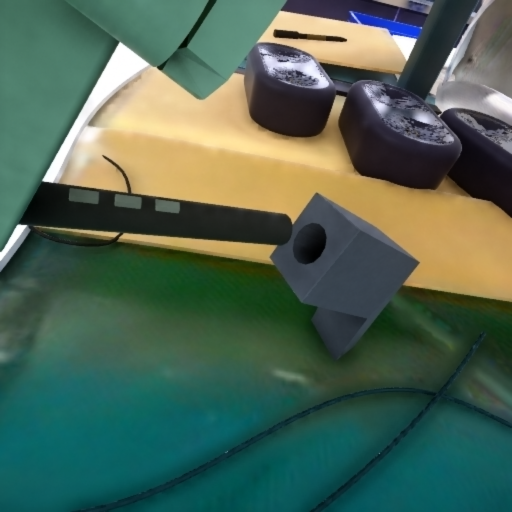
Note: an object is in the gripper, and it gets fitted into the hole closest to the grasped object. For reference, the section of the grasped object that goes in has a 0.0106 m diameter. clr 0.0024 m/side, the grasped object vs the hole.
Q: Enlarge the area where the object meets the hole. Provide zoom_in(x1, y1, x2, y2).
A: zoom_in(140, 60, 380, 300)
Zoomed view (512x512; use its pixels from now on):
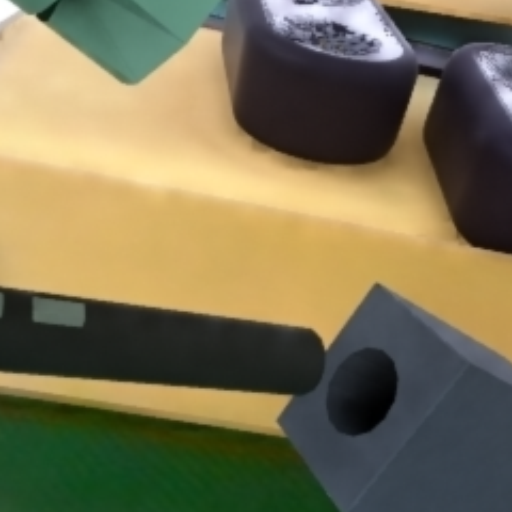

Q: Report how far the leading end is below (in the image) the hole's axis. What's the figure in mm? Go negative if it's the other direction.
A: -1.1

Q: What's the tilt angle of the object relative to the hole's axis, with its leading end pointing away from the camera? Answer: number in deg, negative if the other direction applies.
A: -8

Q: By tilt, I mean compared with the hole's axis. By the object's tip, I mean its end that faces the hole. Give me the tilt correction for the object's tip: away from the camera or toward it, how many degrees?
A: Away from the camera, 8°

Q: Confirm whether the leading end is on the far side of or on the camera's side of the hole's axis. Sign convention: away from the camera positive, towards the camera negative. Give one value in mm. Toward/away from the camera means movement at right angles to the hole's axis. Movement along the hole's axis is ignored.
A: -1.2

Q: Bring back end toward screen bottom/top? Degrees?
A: Toward screen top, 14°

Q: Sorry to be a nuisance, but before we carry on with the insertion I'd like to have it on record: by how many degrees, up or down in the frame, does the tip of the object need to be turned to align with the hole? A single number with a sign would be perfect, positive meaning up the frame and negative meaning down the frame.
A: -14°

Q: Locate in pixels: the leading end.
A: [310, 362]

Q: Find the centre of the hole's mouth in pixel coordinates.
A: [360, 391]

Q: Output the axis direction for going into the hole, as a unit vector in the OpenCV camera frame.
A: [0.75, 0.25, 0.62]

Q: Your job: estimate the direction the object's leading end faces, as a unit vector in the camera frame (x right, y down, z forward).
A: [0.89, 0.05, 0.46]

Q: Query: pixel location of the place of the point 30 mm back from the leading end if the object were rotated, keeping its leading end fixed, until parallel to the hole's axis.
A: [147, 292]

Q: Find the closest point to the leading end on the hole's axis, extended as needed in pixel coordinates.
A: [302, 367]

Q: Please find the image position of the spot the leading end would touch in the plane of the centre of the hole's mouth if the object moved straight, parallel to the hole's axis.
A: [367, 387]
